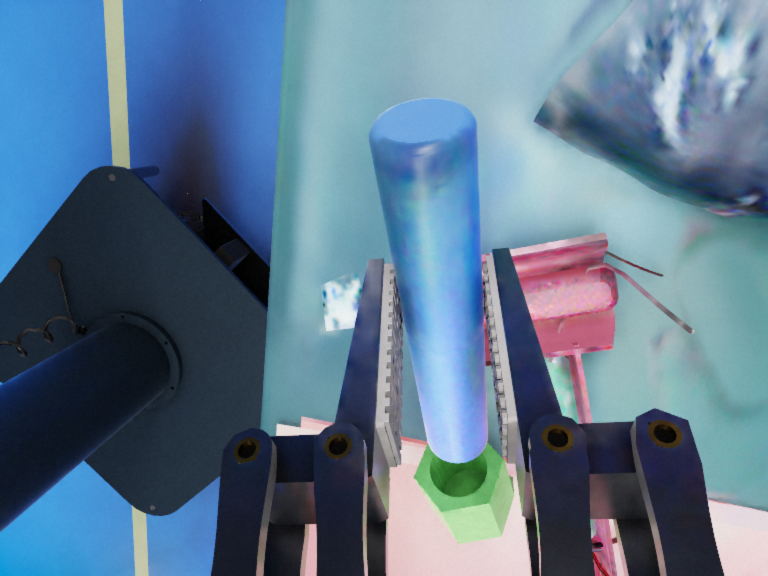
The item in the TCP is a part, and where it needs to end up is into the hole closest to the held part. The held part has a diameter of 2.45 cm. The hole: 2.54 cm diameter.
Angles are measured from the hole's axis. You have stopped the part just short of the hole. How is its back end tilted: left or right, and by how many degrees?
Right, 7°
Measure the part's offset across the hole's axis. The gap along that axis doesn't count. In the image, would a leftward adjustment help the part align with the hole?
Yes
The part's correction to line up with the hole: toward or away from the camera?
Toward
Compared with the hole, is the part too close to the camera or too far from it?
Too far
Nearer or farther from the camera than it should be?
farther
